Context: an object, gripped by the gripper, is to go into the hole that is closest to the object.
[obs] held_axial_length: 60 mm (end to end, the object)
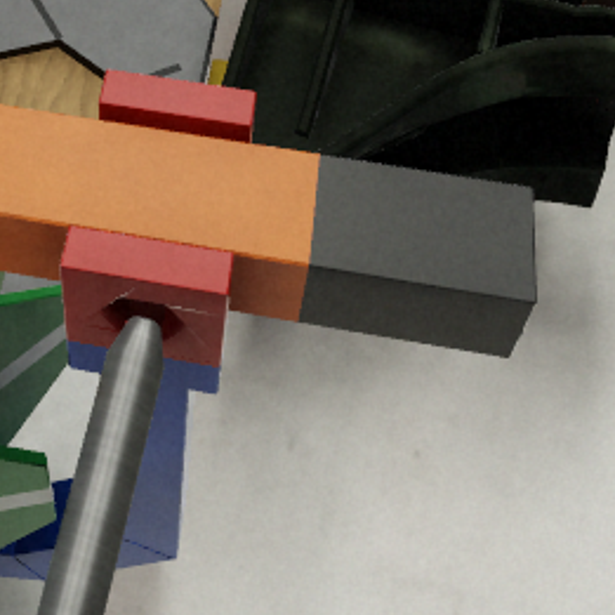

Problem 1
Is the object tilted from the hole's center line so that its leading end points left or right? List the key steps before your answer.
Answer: Leading end at (145, 321)
20 mm back along its center line: (91, 530)
If it were straight, that would be at (107, 527)
The difference has a component of 14.6 px left
At about 10.71 px/mm, that's 14.6 / 10.71 = 1.4 mm
Its rear end leans asin(1.4 / 20) = 4° that way, so its leading end points right
Answer: right
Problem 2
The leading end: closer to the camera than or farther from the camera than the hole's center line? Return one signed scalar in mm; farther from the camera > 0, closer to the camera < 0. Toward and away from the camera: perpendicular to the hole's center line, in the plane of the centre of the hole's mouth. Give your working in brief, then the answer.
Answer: Leading end at (145, 321), hole at (142, 318)
Gap along the axis ≈ 3.7 mm
Pushed straight in, it lands at (151, 288)
Its miss has a component of 31.9 px closer to the camera
Scale that way ≈ 4.12 px/mm
Offset = 31.9 / 4.12 = 7.7 mm
Answer: -7.7
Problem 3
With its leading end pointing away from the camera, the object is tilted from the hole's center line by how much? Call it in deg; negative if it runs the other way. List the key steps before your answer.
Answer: If it were straight, the object would be seen about 66° from end-on
It's seen about 75° from end-on
Its rear end leans 75 - 66 = 9° farther from the camera, so its leading end points closer to the camera
Answer: -9
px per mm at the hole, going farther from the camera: 4.0
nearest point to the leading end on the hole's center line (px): (136, 351)
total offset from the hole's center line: 7.8 mm
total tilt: 10 degrees
